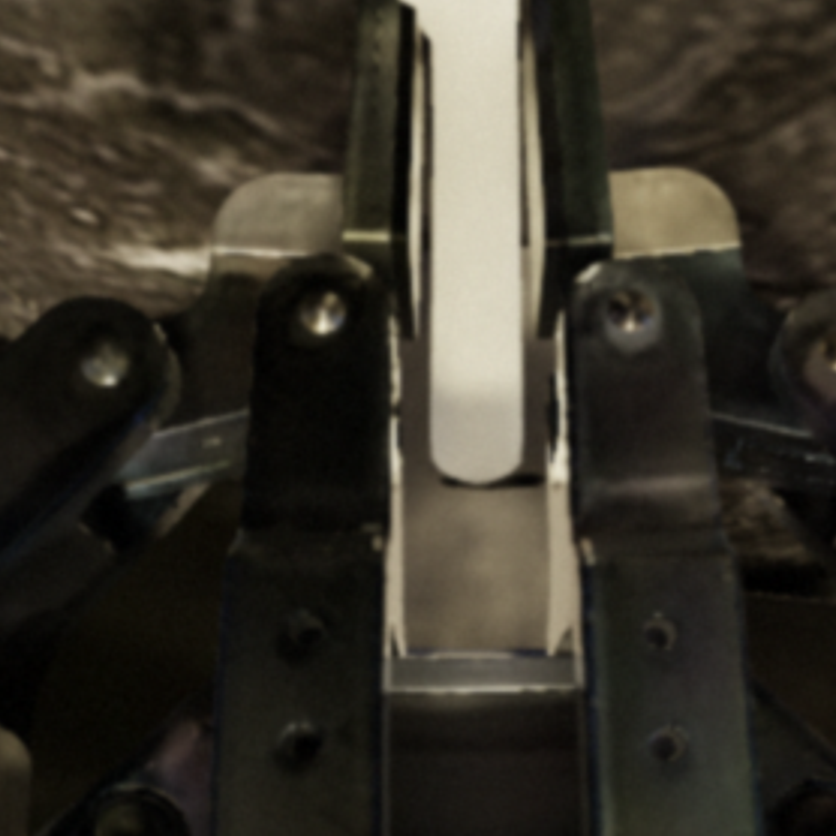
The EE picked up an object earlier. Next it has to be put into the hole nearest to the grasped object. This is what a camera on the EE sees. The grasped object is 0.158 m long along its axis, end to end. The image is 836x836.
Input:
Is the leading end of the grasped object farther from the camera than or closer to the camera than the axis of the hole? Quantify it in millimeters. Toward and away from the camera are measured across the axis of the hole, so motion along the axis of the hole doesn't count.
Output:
Farther, 1 mm

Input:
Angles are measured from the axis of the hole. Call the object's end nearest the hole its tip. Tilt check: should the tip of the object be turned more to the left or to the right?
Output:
right

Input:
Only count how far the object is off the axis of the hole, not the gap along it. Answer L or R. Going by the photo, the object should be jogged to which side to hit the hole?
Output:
R

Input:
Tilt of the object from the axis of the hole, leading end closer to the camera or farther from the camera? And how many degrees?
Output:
Closer, 10 degrees

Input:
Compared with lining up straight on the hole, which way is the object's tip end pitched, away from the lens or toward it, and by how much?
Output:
Toward the lens, 10°

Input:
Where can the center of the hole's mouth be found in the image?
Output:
[492, 482]

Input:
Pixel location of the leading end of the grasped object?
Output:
[477, 479]

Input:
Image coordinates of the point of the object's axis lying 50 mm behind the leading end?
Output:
[467, 238]

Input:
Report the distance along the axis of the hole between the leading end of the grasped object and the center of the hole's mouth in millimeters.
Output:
1 mm

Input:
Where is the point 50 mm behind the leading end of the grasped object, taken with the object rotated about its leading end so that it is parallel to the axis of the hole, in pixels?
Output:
[441, 298]

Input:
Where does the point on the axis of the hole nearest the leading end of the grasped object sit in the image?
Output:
[492, 479]
